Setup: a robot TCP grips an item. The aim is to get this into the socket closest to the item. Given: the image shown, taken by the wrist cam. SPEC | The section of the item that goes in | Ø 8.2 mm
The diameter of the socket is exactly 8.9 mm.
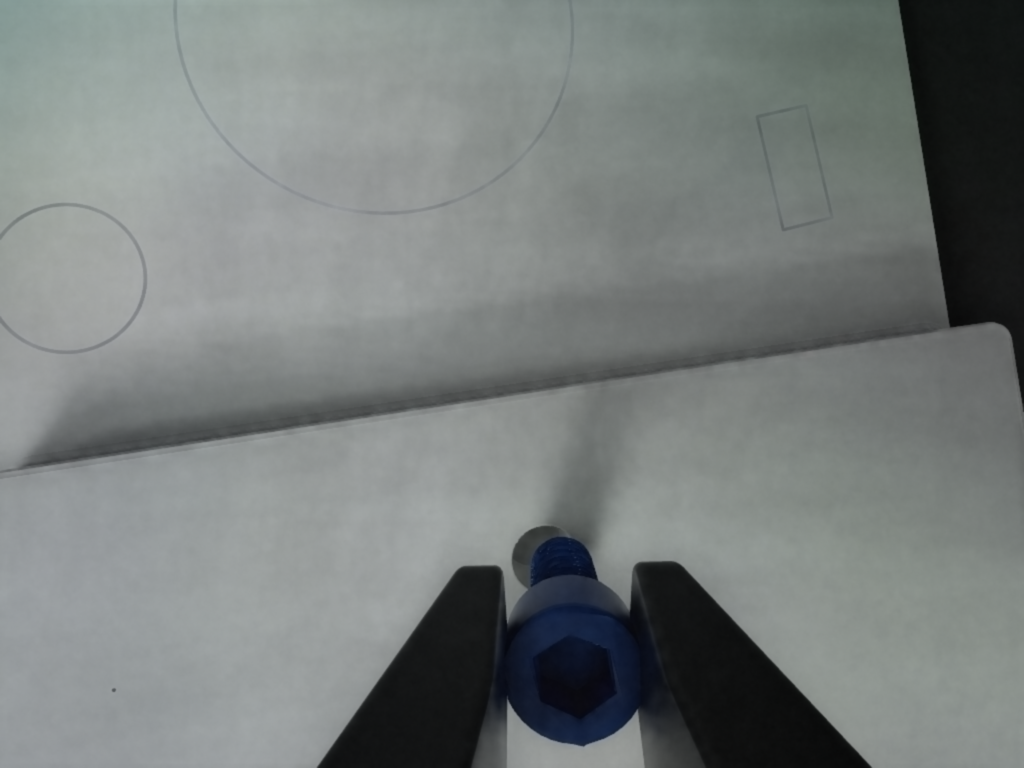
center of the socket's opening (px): (545, 559)
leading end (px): (561, 565)
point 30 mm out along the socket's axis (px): (596, 642)
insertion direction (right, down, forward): [-0.10, 0.03, 0.99]
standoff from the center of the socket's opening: 0.003 m
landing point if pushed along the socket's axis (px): (557, 559)

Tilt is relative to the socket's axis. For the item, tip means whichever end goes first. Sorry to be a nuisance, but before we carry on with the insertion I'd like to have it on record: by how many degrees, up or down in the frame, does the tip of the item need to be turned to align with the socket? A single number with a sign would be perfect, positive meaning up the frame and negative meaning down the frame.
-4°

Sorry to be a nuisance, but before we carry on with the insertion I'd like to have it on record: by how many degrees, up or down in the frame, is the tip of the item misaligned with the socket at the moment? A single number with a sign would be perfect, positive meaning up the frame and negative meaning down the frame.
+4°

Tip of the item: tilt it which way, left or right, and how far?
8° to the left

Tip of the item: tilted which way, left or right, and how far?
8° to the right
